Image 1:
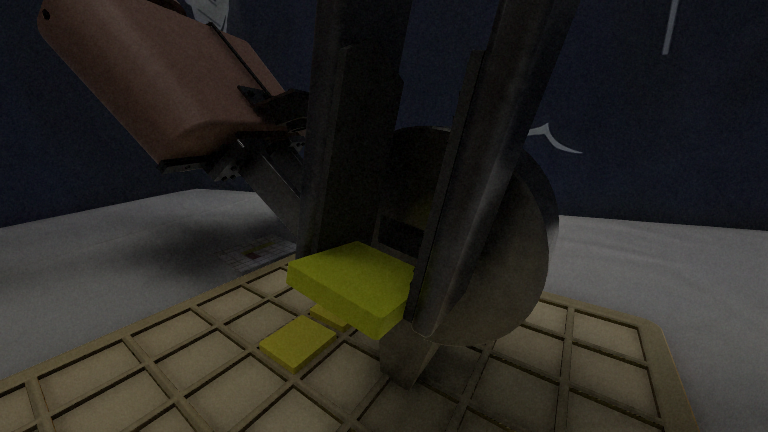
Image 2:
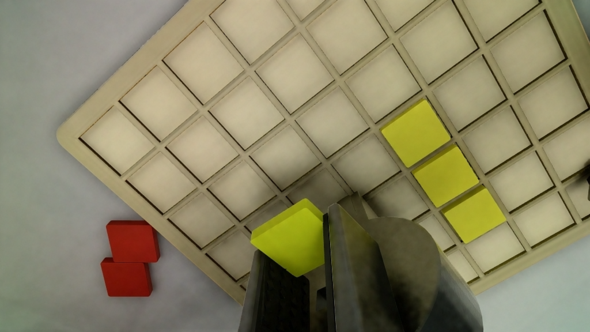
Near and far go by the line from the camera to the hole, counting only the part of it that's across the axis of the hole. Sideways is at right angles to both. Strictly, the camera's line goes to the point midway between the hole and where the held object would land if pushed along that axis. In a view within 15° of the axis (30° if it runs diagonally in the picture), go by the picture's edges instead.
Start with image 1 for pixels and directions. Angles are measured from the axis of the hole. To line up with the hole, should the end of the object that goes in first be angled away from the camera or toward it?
toward

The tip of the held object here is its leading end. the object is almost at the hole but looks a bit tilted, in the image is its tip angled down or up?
its tip is angled down.

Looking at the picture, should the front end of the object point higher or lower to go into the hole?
higher
